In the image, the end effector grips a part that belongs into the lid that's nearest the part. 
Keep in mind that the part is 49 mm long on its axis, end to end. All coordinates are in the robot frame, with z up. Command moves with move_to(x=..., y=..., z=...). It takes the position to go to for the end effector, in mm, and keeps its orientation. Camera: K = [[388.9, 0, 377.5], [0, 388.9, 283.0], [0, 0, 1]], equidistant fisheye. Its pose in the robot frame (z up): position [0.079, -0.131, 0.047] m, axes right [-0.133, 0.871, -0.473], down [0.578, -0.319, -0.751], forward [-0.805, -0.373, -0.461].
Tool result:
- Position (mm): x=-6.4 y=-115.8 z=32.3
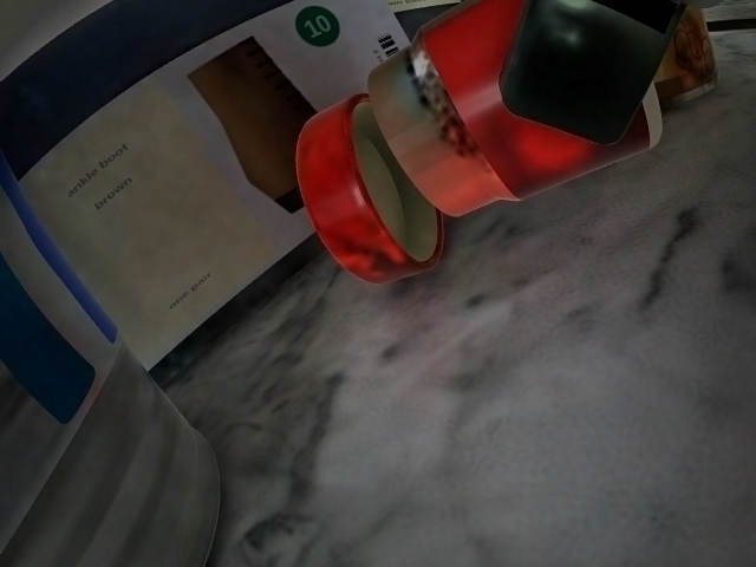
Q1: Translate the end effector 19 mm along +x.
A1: move_to(x=12.6, y=-115.8, z=32.3)
